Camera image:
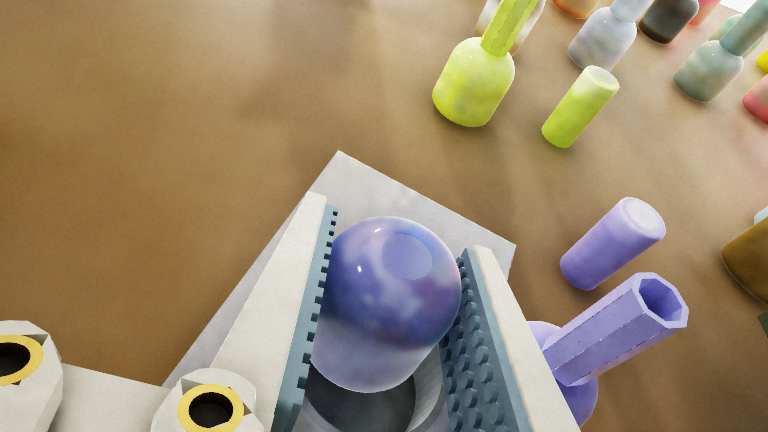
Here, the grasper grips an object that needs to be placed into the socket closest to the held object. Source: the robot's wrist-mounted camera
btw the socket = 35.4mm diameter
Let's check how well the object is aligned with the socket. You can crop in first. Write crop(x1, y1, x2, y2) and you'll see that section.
crop(260, 152, 540, 432)
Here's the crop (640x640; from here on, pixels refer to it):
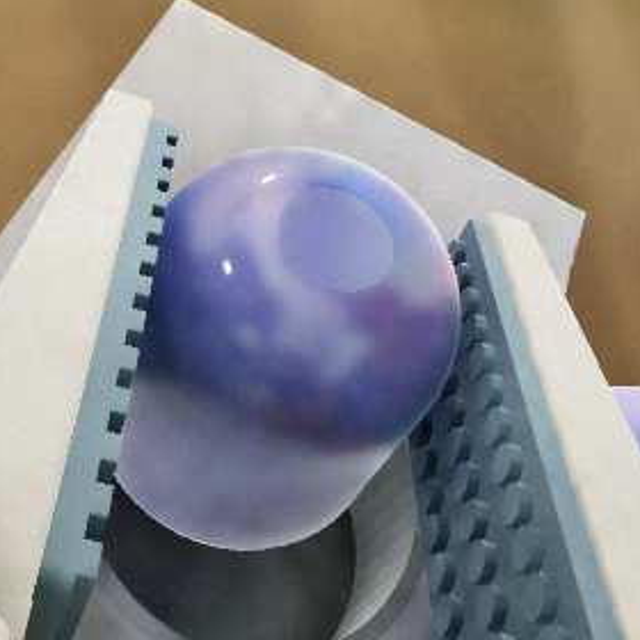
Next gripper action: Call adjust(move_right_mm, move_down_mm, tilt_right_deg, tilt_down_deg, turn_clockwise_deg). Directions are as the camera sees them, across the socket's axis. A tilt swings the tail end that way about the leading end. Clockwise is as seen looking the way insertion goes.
adjust(3.3, 5.4, 1, 1, 0)
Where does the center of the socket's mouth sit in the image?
(256, 472)
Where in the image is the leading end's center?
(232, 410)
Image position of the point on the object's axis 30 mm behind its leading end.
(327, 254)
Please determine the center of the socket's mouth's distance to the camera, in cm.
11.8 cm
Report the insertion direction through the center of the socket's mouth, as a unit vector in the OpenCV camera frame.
[-0.31, 0.60, 0.74]
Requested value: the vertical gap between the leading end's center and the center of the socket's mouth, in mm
2.1 mm
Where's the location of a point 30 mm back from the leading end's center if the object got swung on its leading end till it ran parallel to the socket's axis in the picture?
(332, 258)
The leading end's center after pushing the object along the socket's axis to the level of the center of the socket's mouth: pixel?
(226, 418)
